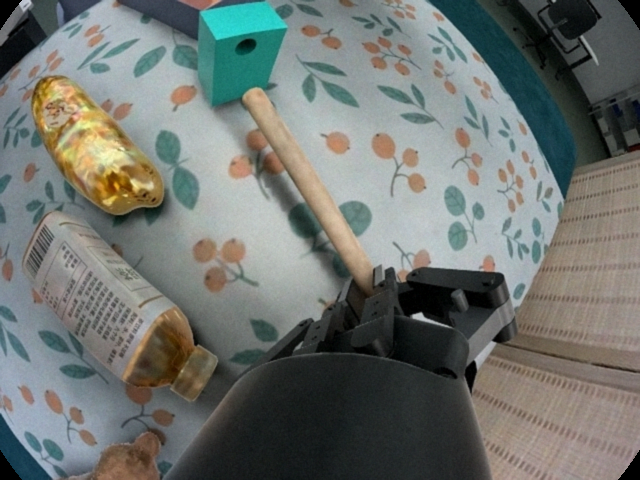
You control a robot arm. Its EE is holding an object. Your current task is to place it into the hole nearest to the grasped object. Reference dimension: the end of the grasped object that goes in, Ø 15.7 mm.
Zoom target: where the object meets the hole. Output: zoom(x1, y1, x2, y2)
zoom(170, 40, 320, 190)
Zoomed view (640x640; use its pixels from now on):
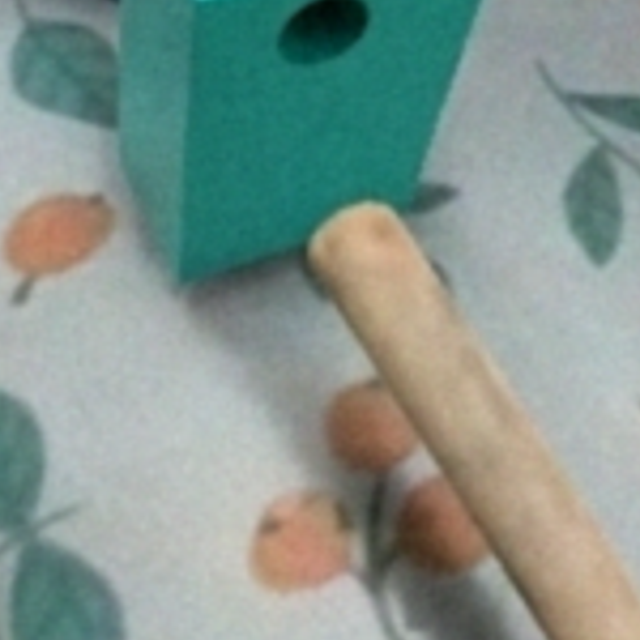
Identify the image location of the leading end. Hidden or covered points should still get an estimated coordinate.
(340, 220)
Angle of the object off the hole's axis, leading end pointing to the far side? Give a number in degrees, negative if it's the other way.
-7
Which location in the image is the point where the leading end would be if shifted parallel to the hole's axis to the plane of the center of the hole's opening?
(259, 85)
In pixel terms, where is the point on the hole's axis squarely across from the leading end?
(410, 164)
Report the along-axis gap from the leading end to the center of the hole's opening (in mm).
35 mm
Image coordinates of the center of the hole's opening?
(324, 30)
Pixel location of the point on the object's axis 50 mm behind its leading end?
(501, 469)
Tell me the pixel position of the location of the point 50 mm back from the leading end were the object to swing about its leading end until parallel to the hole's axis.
(484, 468)
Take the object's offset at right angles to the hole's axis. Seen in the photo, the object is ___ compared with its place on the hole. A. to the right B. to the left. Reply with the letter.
B
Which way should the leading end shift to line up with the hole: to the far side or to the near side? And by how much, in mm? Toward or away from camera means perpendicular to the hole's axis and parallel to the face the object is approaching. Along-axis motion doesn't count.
Near side, 4 mm
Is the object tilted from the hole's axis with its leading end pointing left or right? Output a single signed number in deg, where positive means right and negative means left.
-2
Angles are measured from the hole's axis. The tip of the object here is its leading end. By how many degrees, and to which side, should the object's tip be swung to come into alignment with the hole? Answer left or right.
2 degrees, right
